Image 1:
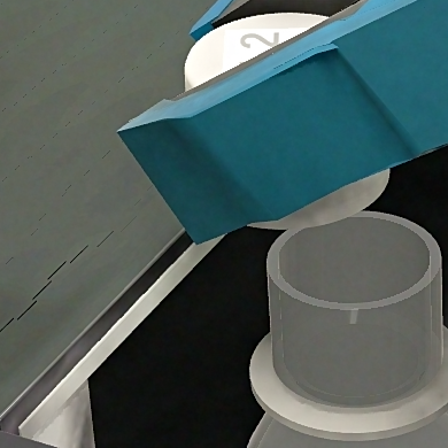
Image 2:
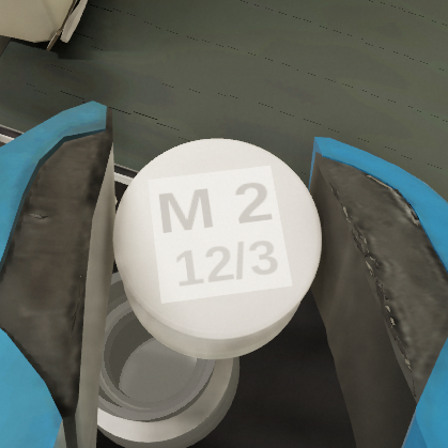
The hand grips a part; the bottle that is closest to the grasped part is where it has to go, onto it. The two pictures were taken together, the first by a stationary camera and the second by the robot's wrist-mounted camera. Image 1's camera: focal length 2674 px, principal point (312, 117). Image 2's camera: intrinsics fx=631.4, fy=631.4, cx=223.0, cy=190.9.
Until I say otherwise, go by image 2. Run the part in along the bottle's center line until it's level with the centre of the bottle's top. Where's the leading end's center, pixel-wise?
(213, 275)
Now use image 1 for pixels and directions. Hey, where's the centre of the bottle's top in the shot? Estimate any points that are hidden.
(353, 259)
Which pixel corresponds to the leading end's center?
(288, 173)
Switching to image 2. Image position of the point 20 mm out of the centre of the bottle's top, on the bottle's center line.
(134, 326)
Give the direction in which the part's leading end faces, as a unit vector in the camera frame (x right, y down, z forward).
[-0.04, 0.35, 0.94]
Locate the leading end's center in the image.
(214, 265)
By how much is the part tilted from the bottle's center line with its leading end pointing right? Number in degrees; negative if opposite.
0
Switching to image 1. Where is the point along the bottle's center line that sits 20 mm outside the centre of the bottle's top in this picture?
(350, 174)
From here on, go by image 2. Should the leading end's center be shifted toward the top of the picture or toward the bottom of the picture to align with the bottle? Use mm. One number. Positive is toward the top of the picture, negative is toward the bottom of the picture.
-15.4
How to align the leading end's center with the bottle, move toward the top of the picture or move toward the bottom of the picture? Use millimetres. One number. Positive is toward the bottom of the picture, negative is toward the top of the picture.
15.4
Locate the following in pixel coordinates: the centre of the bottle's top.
(142, 340)
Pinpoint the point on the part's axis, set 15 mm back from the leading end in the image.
(216, 248)
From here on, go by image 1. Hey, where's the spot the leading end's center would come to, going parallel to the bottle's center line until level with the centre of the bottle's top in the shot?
(290, 210)
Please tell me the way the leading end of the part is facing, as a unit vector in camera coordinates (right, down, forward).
[0.03, 0.85, 0.52]
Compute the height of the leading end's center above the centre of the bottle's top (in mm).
9.1
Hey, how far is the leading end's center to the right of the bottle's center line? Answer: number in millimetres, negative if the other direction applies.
-12.4
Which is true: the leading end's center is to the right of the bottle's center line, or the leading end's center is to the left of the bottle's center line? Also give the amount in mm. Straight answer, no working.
12.4 mm left
